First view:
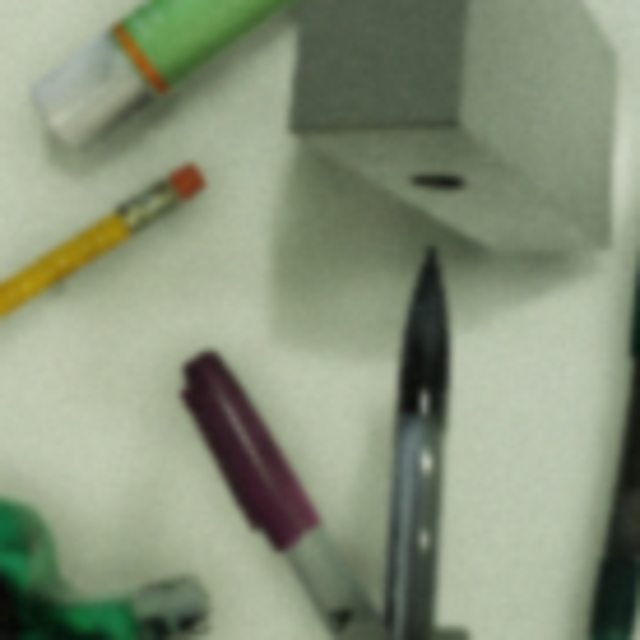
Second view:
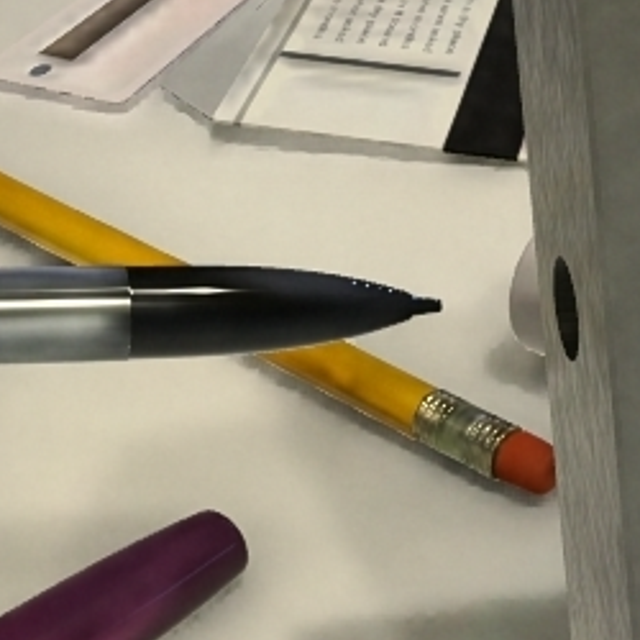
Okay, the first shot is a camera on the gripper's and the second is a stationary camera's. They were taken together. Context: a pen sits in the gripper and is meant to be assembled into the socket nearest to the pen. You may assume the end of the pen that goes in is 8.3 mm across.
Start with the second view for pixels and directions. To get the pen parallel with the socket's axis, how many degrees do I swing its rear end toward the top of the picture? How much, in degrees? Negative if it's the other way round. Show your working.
Leading end at (440, 305)
30 mm back along its center line: (109, 313)
If it were straight, that would be at (110, 348)
The difference has a component of 34.8 px toward the top of the picture
At about 11.29 px/mm, that's 34.8 / 11.29 = 3.1 mm
Its rear end leans asin(3.1 / 30) = 6° that way, so its leading end points toward the bottom of the picture
So: -6

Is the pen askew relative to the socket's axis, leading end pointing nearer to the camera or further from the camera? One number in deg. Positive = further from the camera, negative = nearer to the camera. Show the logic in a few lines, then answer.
If it were straight, the pen would be seen about 81° from end-on
It's seen about 76° from end-on
Its rear end leans 81 - 76 = 5° nearer to the camera, so its leading end points further from the camera
So: 5
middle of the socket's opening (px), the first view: (438, 182)
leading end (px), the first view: (431, 247)
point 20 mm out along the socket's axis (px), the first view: (429, 299)
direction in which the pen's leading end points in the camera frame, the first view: [0.07, -0.94, 0.33]
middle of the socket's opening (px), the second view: (565, 309)
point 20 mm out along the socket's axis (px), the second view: (350, 337)
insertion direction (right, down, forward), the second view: [0.99, -0.13, 0.11]
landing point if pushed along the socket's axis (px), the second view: (565, 289)
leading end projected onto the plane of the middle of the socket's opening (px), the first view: (436, 179)
